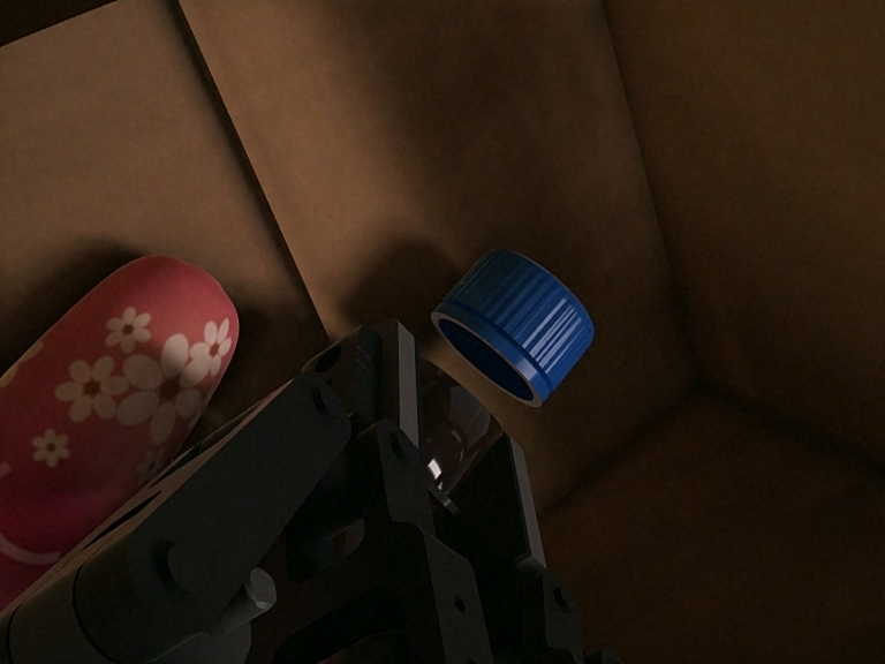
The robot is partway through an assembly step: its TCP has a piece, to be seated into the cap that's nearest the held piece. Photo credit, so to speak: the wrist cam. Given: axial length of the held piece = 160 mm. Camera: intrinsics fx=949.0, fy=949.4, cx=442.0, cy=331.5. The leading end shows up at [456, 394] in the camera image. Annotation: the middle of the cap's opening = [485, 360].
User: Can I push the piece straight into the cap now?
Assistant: Yes. It's lined up and straight, so push it straight in.
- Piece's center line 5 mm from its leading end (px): [440, 412]
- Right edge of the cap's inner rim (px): [533, 400]
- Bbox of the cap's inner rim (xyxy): [438, 318, 533, 400]
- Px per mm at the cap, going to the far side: 1.0
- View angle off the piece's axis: 81 degrees
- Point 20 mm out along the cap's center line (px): [423, 432]
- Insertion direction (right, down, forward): [0.64, -0.74, 0.20]
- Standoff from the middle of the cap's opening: 9.5 mm
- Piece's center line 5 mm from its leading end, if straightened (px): [440, 412]
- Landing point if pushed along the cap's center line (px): [485, 359]
